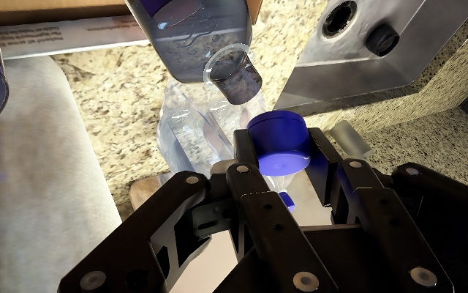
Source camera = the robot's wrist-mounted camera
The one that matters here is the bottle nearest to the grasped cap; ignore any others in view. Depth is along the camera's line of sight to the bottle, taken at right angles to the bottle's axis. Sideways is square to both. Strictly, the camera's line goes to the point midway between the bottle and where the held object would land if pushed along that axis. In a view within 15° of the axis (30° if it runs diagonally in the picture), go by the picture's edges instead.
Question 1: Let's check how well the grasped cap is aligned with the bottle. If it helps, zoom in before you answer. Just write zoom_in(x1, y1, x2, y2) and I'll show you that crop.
zoom_in(200, 20, 360, 180)
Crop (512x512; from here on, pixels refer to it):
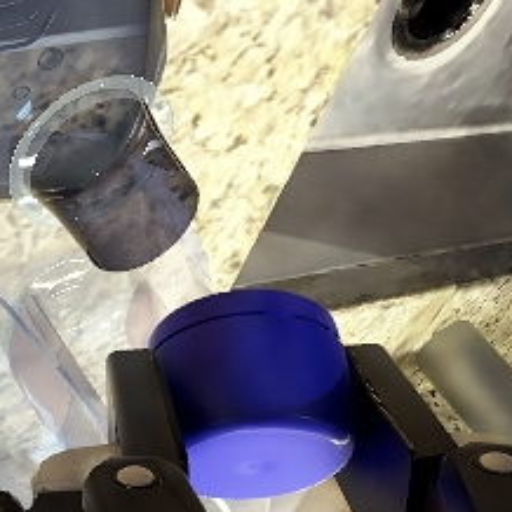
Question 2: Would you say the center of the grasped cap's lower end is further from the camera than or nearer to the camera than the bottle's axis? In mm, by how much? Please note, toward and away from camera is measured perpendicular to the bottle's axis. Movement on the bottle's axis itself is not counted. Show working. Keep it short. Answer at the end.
Leading end at (241, 337), bottle at (144, 223)
Gap along the axis ≈ 32.0 mm
Pushed straight on, it lands at (138, 203)
Its miss has a component of 19.7 px nearer to the camera
Scale that way ≈ 3.41 px/mm
Offset = 19.7 / 3.41 = 5.8 mm
Answer: nearer, 5.8 mm
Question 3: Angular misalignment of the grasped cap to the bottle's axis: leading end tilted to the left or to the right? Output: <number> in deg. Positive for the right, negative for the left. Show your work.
Leading end at (241, 337)
20 mm back along its center line: (254, 455)
If it were straight, that would be at (315, 434)
The difference has a component of 60.9 px to the left
At about 6.89 px/mm, that's 60.9 / 6.89 = 8.8 mm
Its back end leans asin(8.8 / 20) = 26° that way, so its leading end points to the right
Answer: 26
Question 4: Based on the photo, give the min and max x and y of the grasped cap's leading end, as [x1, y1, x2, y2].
[146, 285, 336, 382]
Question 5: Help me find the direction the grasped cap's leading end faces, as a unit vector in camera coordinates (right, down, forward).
[-0.04, -0.89, 0.46]
